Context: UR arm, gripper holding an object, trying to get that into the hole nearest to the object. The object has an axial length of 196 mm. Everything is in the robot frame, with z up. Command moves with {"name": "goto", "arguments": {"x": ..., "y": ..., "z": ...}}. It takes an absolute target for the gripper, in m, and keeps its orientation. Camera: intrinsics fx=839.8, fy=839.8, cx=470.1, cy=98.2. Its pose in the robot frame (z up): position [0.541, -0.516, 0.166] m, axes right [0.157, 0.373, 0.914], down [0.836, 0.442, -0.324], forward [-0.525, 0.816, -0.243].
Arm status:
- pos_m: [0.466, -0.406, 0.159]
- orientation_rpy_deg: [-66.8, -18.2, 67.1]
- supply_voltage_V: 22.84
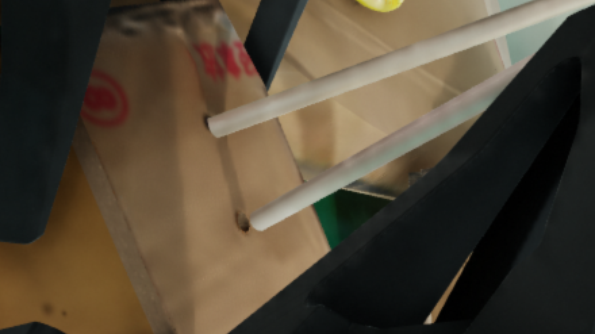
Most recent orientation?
[-66.8, -18.2, 67.1]

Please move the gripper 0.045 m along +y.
{"name": "goto", "arguments": {"x": 0.466, "y": -0.361, "z": 0.159}}

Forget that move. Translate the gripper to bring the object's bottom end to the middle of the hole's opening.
{"name": "goto", "arguments": {"x": 0.464, "y": -0.405, "z": 0.155}}
